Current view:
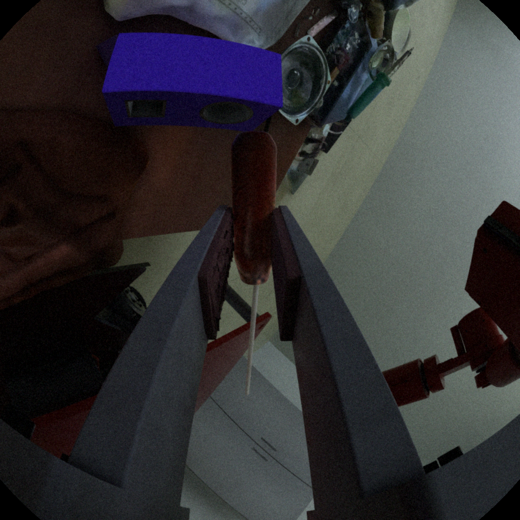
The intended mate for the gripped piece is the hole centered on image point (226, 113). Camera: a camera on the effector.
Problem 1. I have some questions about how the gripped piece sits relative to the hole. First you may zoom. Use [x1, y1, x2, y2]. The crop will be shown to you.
[140, 0, 420, 280]
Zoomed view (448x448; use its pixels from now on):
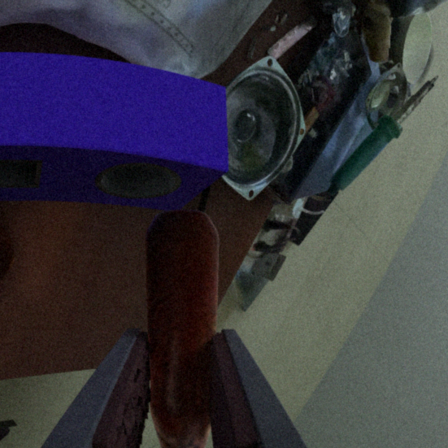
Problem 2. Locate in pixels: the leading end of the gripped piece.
[182, 212]
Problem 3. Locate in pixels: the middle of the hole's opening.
[138, 182]
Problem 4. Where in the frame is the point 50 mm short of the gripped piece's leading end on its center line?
[179, 403]
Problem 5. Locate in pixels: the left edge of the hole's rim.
[101, 183]
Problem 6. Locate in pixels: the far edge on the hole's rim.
[139, 196]
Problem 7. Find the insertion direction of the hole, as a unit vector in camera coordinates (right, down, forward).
[0.00, -0.99, -0.17]
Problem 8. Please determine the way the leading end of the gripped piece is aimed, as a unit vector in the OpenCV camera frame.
[0.02, -0.93, -0.36]
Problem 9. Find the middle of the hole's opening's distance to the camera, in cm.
11.7 cm
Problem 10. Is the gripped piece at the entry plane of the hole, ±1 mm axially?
No
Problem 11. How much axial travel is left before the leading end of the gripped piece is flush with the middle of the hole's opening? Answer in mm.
15.6 mm
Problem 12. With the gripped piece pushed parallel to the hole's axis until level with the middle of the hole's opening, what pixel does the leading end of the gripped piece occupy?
[182, 159]
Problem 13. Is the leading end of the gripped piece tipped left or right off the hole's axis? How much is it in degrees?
0°
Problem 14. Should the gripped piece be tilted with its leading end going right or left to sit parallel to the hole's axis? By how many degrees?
0°
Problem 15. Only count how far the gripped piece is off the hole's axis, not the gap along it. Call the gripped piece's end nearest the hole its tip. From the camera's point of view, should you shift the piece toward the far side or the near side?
The far side
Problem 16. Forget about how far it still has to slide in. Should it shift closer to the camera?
No
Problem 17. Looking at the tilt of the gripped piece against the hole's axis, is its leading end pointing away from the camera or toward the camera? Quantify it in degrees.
Toward, 12°
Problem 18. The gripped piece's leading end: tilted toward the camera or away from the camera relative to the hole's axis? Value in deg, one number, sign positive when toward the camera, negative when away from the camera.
12
